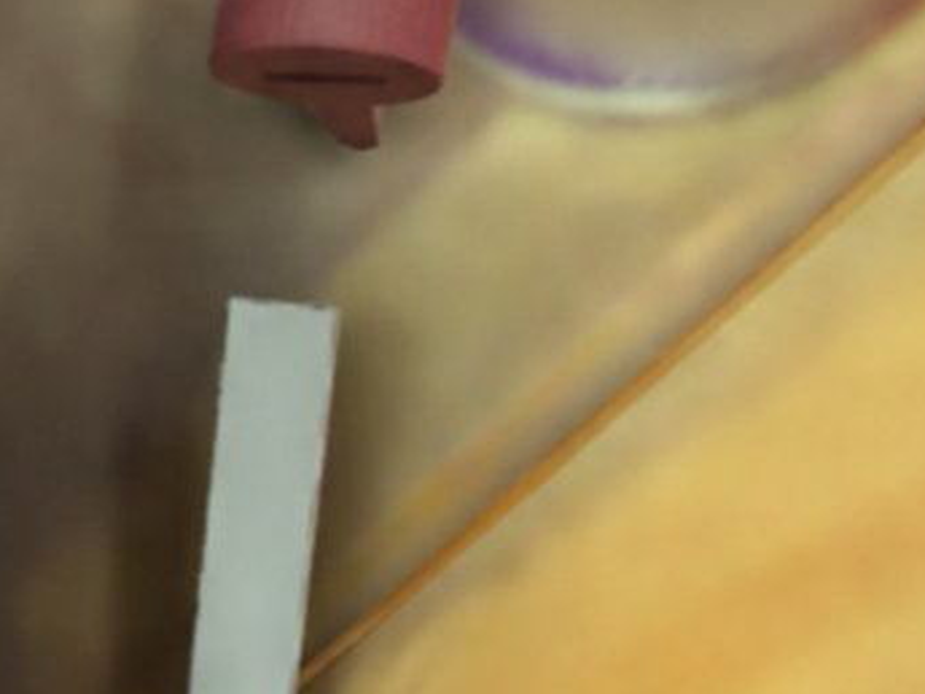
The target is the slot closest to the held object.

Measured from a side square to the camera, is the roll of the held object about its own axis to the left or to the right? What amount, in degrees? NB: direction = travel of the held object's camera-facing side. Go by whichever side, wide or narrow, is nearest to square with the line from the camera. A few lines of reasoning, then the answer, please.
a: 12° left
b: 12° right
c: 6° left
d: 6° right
Across its leading end, its midline runs from (230, 297) to (340, 307)
Square to the camera, that would run from (228, 297) to (341, 306)
So it's rolled about 12° to the left
Answer: a
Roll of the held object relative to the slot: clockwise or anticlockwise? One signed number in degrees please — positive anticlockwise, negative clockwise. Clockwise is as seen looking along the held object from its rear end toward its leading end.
2
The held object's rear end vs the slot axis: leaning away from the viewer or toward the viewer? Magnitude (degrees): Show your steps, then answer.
If it were straight, the held object would be seen about 85° from end-on
It's seen about 94° from end-on
Its rear end leans 94 - 85 = 9° away from the viewer, so its leading end points toward the viewer
Answer: Away, 9°
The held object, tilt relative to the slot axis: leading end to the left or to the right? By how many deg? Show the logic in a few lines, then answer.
Leading end at (284, 302)
30 mm back along its center line: (254, 568)
If it were straight, that would be at (238, 574)
The difference has a component of 14.4 px to the right
At about 9.41 px/mm, that's 14.4 / 9.41 = 1.5 mm
Its rear end leans asin(1.5 / 30) = 3° that way, so its leading end points to the left
Answer: Left, 3°
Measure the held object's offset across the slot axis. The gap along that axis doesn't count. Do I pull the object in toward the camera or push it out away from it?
Push it out away from the camera, 2.2 mm.
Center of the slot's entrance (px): (321, 78)
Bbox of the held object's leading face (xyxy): [227, 296, 342, 308]
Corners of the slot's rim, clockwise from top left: (258, 71), (382, 75), (386, 85), (264, 81)
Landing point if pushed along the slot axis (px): (322, 73)
